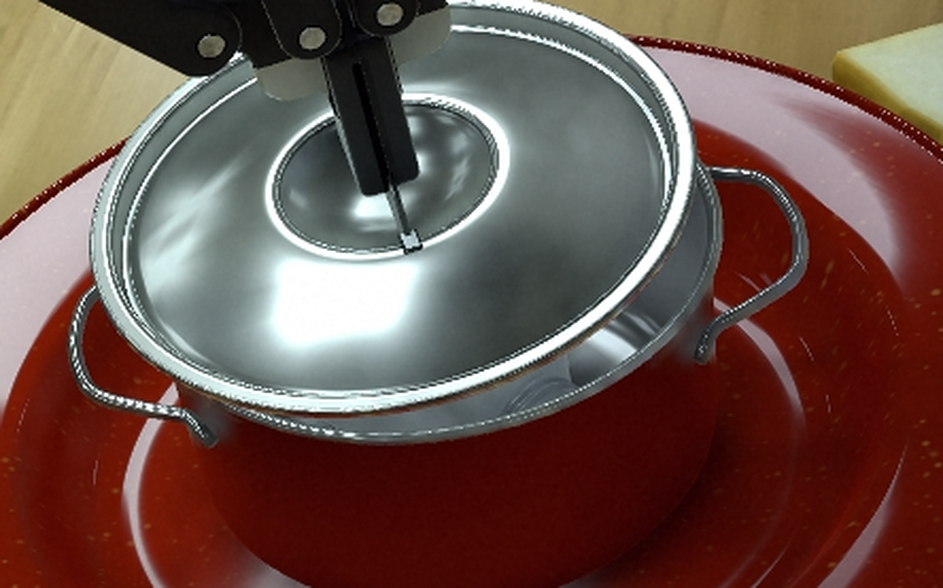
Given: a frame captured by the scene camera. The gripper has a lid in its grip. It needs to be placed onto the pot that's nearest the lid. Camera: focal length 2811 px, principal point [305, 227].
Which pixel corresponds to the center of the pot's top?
[425, 238]
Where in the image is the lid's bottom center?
[393, 207]
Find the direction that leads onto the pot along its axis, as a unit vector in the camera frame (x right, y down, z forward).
[0.16, 0.78, 0.61]
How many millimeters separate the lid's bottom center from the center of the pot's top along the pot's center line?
16.5 mm
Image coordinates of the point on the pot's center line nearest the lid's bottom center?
[415, 175]
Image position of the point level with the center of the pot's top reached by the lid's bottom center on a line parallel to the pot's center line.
[404, 270]
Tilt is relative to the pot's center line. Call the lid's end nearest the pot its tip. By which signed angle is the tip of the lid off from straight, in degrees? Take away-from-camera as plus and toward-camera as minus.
+4°
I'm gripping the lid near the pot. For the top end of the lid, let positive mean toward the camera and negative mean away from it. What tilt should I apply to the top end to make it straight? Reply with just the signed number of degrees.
-4
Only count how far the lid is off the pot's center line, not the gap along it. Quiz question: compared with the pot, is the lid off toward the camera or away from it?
Toward it
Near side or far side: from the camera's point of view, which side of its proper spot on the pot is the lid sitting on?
Near side
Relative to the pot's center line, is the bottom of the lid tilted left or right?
Right
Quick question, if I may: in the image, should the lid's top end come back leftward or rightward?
It should come back 3° rightward.
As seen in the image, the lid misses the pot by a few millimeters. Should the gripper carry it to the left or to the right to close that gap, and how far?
To the right, 5.5 mm
